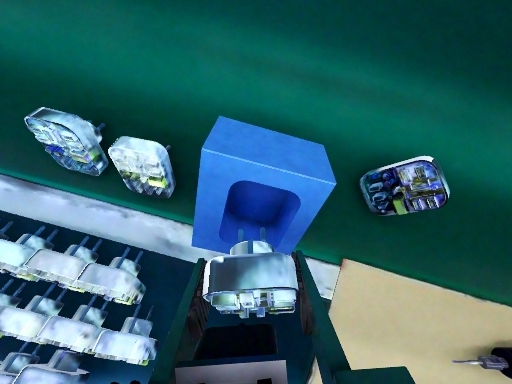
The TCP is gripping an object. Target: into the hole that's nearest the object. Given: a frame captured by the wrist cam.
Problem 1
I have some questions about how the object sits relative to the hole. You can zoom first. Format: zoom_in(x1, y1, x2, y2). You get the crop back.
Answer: zoom_in(200, 110, 400, 310)
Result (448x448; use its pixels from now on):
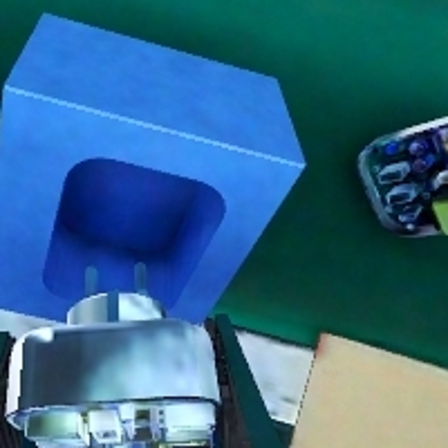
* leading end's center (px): (115, 265)
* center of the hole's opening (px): (125, 248)
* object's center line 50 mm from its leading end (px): (120, 403)
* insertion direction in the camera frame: [0.08, -0.64, 0.76]
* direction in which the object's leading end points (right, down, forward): [-0.05, -0.80, 0.60]
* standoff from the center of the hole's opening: 0.43 cm
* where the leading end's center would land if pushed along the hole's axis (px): (116, 257)

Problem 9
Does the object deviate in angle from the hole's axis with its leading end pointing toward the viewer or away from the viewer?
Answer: toward

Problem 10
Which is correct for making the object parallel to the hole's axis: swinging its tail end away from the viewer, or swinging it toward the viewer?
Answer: toward

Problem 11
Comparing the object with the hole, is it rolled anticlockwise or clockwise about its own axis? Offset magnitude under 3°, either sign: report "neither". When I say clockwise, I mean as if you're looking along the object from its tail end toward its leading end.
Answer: anticlockwise

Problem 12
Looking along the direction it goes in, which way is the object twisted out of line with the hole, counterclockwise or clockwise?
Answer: It's twisted 19° counterclockwise out of line.

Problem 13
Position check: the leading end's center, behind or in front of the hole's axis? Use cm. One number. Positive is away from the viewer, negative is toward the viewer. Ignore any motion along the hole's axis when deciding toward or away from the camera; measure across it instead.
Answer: 0.54

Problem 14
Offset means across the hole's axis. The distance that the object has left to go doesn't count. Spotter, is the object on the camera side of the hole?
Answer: No

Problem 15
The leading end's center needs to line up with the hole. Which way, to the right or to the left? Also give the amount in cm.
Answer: right, 0.33 cm

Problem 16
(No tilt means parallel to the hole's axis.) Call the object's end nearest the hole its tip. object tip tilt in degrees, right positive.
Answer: -8

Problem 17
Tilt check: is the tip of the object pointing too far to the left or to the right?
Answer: left

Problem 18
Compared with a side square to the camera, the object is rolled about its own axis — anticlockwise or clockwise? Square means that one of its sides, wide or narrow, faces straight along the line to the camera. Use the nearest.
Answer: anticlockwise
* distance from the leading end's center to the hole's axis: 0.63 cm
